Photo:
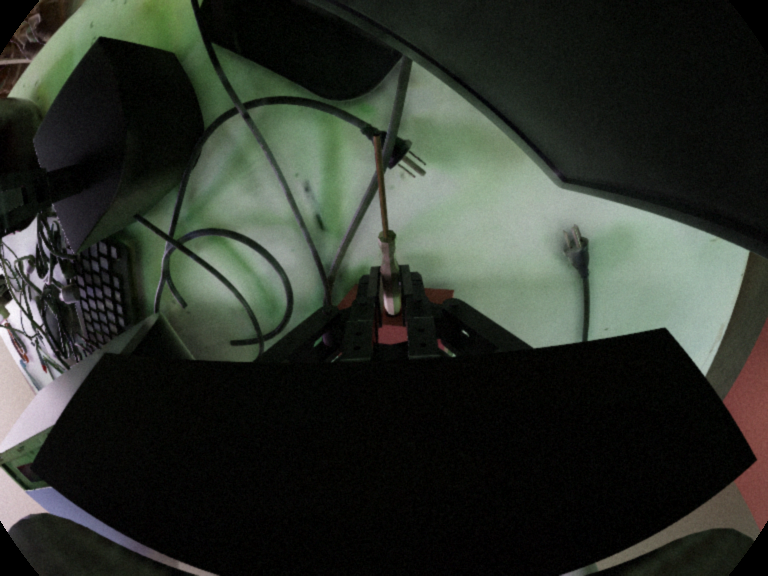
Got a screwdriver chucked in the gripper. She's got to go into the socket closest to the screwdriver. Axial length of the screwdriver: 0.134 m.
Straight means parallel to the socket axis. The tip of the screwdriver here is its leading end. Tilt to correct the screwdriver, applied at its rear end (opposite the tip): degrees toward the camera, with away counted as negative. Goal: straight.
-28.7°
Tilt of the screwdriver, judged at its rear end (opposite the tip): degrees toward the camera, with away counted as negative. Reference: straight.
28.7°
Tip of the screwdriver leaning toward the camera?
No
